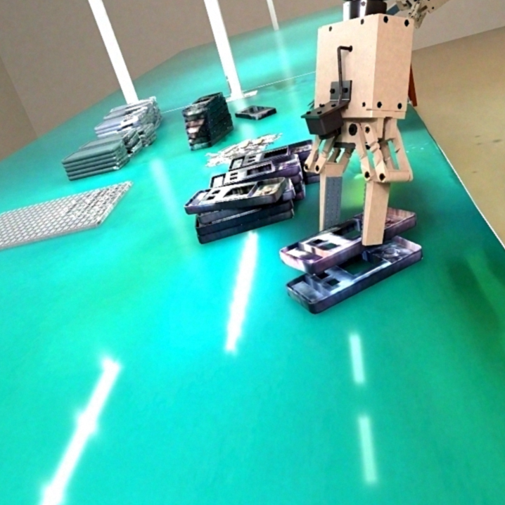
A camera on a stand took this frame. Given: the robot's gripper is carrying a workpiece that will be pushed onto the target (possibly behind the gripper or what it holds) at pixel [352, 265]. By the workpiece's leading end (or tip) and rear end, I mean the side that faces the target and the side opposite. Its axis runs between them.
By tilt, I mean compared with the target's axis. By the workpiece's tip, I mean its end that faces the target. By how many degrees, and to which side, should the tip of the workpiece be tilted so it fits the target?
2° to the right
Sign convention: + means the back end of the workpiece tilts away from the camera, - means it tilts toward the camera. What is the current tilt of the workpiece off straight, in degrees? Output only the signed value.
+4
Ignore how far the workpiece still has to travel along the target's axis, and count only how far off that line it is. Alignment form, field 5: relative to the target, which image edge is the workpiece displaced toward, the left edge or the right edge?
Right edge
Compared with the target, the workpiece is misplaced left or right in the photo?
Right
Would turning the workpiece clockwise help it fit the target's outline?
Yes.
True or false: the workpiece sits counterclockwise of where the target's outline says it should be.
True.
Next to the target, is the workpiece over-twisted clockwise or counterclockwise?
counterclockwise
